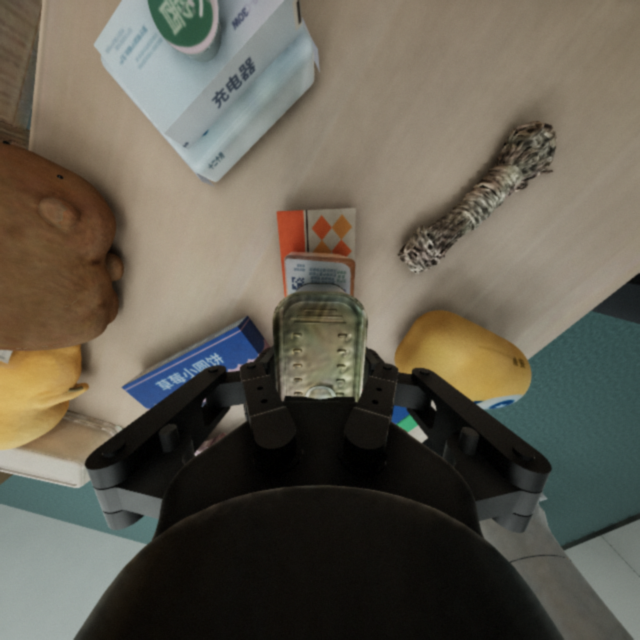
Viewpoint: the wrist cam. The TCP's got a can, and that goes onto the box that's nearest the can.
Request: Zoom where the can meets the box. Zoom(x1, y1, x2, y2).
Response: zoom(130, 160, 490, 520)
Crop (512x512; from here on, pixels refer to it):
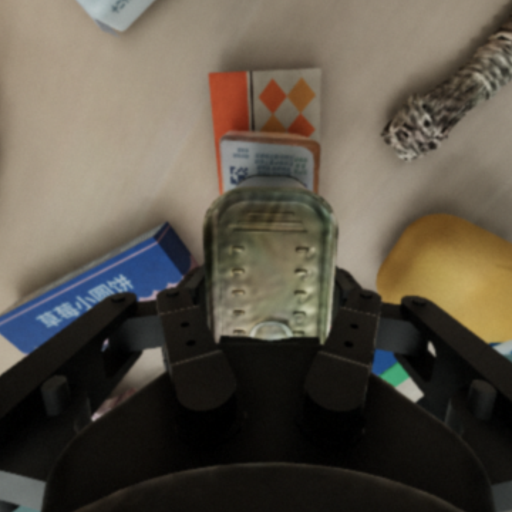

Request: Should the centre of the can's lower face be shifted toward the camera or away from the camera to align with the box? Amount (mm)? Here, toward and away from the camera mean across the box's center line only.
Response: Away, 1 mm

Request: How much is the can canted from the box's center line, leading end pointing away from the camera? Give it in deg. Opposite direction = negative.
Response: 7

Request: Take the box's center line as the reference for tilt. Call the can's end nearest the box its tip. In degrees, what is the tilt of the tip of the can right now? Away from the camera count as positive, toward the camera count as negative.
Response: +7°
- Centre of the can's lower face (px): [270, 242]
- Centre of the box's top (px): [269, 213]
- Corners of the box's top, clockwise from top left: [204, 72], [324, 67], [316, 314], [231, 316]
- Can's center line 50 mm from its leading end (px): [269, 271]
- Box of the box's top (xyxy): [204, 67, 324, 316]
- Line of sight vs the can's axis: 19°
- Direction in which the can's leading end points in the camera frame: [0.00, -0.27, 0.96]
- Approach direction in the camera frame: [0.00, -0.38, 0.92]

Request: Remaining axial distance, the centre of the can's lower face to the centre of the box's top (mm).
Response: Unclear at this size: roughly 55 to 82 mm. A closer look would settle it.
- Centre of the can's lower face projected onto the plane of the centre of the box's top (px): [270, 213]
